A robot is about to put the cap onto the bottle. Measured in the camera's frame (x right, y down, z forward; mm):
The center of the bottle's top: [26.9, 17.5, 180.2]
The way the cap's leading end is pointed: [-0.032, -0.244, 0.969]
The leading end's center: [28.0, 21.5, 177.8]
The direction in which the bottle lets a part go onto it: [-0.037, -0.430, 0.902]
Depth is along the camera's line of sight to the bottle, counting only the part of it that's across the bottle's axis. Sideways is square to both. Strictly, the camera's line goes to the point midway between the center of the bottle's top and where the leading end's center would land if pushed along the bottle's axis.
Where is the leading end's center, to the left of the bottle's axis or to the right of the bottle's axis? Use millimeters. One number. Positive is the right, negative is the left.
+0.1
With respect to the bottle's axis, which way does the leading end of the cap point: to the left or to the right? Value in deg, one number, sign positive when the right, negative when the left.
-3
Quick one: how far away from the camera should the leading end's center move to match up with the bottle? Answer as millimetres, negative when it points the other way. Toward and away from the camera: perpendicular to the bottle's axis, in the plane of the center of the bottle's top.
-2.7
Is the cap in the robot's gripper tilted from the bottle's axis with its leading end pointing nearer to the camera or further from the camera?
further
